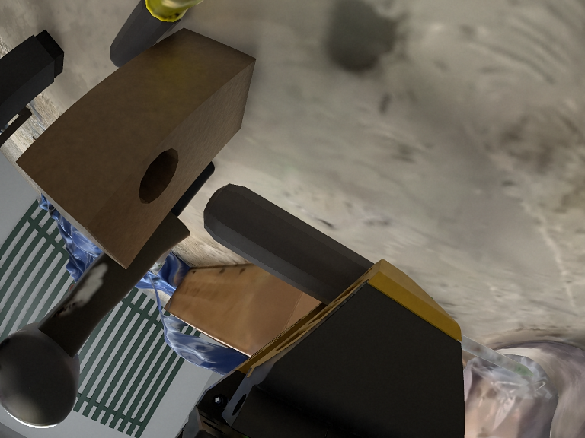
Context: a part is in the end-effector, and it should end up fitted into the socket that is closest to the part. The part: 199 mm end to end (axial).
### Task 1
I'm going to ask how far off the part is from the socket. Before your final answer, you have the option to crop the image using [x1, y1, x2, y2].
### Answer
[90, 60, 380, 350]
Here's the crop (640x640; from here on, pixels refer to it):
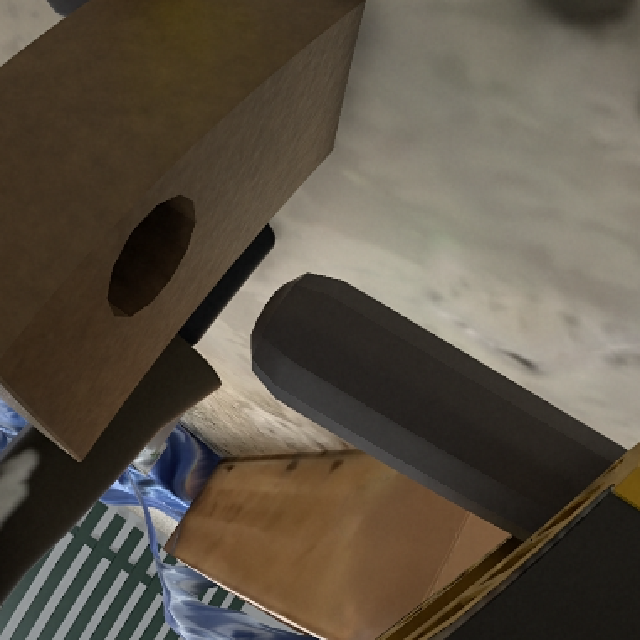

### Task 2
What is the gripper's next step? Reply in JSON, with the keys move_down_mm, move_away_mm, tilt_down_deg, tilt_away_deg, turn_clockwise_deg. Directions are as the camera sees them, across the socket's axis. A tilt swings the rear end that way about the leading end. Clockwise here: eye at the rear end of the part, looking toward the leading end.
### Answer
{"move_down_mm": 2.6, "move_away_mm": -2.1, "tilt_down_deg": 1, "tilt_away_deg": 0, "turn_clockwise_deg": 0}
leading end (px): (268, 313)
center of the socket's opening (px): (153, 257)
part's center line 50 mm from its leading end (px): (515, 457)
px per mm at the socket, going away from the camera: 2.3
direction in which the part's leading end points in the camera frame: [-0.86, -0.50, -0.03]
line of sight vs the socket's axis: 64.8°
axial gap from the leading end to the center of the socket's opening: 24 mm
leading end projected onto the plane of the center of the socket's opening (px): (164, 248)
